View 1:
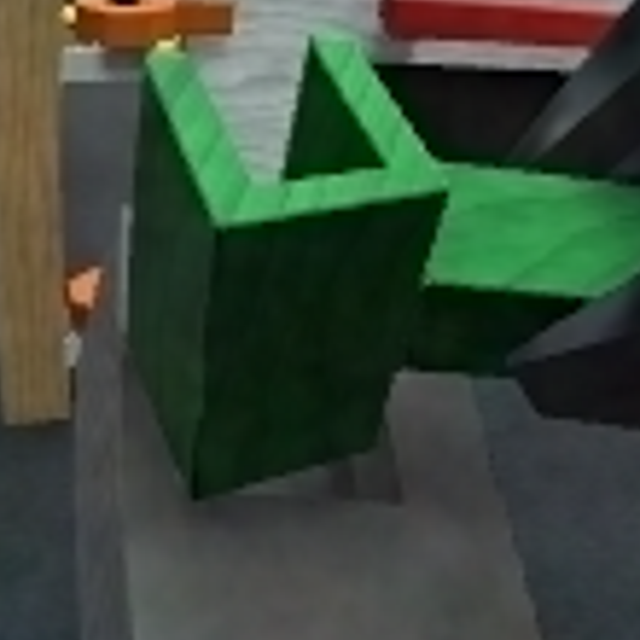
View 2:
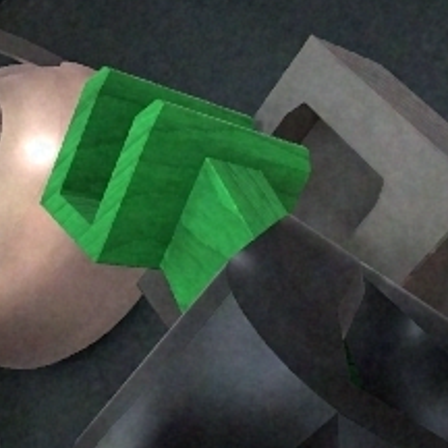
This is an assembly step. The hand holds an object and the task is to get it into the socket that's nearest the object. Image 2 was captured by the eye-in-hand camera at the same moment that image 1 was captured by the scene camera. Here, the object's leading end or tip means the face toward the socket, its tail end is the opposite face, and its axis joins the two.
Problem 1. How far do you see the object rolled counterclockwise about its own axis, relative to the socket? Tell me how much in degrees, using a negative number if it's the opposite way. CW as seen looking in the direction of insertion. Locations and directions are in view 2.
16
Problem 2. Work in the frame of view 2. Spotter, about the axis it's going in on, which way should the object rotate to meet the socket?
Clockwise
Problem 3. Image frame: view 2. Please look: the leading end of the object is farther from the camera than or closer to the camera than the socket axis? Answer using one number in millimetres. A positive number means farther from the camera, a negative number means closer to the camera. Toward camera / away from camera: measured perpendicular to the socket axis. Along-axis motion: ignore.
7.7
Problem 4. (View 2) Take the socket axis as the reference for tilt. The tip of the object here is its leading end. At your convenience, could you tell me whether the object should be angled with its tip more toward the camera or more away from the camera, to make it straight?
Away
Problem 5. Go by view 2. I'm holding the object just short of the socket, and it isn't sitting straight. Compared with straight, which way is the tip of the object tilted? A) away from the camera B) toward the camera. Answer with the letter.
B
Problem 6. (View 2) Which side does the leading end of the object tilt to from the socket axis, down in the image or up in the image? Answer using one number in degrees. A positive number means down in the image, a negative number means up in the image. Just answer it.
7
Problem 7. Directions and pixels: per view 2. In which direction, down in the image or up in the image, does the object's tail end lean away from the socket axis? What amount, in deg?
up, 7°
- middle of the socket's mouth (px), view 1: [279, 383]
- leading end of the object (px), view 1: [241, 384]
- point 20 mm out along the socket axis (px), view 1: [331, 272]
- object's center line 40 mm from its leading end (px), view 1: [286, 109]
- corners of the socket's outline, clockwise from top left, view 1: [167, 269], [364, 301], [405, 504], [177, 486]
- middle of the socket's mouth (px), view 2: [295, 201]
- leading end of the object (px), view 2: [255, 195]
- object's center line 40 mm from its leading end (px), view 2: [93, 158]
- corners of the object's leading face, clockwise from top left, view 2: [248, 116], [319, 155], [261, 280], [199, 229]
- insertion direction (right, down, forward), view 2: [0.57, 0.03, 0.82]
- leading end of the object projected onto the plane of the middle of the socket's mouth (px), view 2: [265, 195]
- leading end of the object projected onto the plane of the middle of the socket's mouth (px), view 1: [233, 404]
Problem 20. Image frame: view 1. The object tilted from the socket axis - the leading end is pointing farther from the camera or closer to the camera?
farther
